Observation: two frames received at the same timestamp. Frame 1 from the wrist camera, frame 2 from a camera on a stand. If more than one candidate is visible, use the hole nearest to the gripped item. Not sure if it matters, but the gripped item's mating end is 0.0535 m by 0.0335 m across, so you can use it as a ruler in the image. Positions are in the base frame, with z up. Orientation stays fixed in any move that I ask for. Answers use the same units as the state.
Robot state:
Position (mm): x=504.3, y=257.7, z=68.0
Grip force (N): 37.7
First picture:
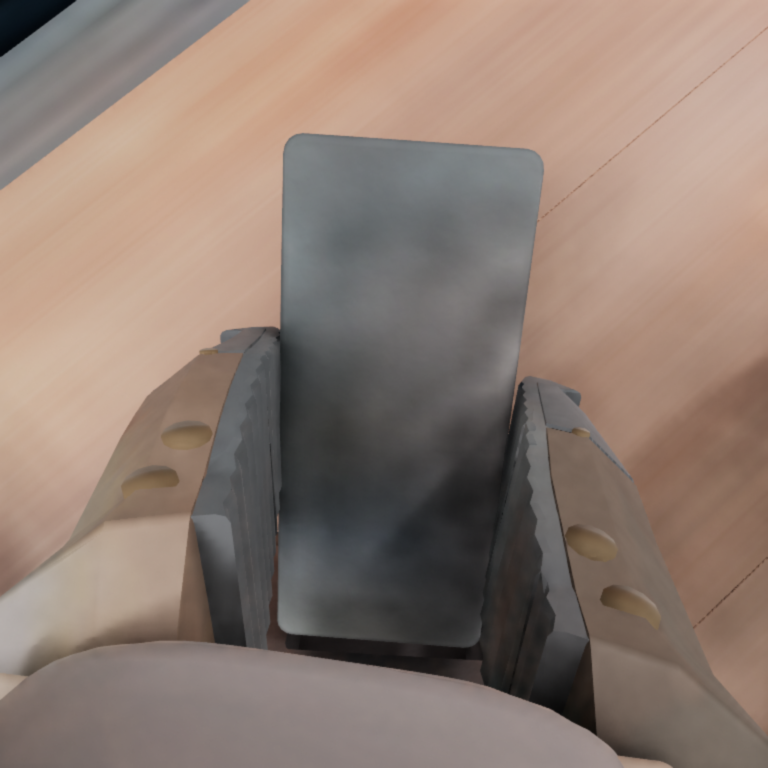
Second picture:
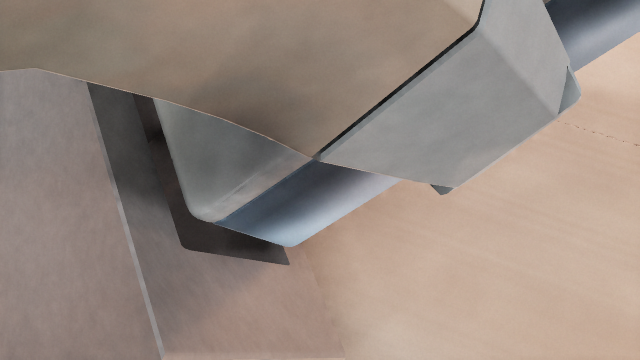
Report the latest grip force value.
37.7 N
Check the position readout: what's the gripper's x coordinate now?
504.3 mm
